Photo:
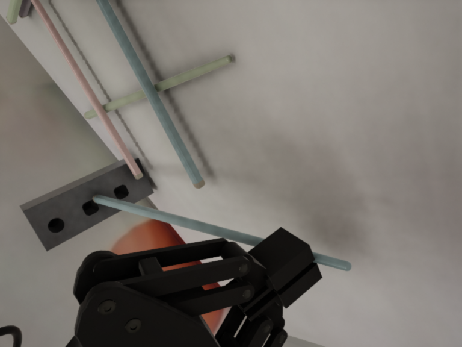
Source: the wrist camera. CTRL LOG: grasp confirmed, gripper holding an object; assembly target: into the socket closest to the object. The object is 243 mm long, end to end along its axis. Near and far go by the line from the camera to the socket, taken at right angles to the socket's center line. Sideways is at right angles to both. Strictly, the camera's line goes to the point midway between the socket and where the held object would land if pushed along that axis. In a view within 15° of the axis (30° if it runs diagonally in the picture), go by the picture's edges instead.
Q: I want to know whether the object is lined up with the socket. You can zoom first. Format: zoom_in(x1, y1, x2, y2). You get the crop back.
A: zoom_in(50, 170, 150, 270)
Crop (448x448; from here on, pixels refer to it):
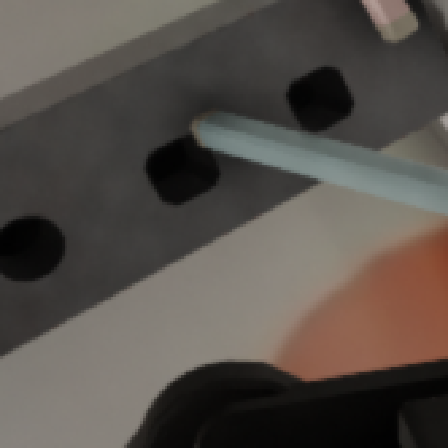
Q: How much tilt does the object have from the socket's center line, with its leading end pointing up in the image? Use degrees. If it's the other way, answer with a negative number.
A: -3.0
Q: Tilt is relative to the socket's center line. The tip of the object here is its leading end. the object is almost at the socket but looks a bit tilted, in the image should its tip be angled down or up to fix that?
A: its tip should be angled up.
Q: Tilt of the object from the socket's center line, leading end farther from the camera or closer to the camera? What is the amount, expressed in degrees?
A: 4.9° closer
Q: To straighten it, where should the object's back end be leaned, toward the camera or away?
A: It should be leaned toward the camera.
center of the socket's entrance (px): (183, 170)
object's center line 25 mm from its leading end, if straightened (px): (244, 142)
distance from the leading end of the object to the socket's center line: 9.7 mm
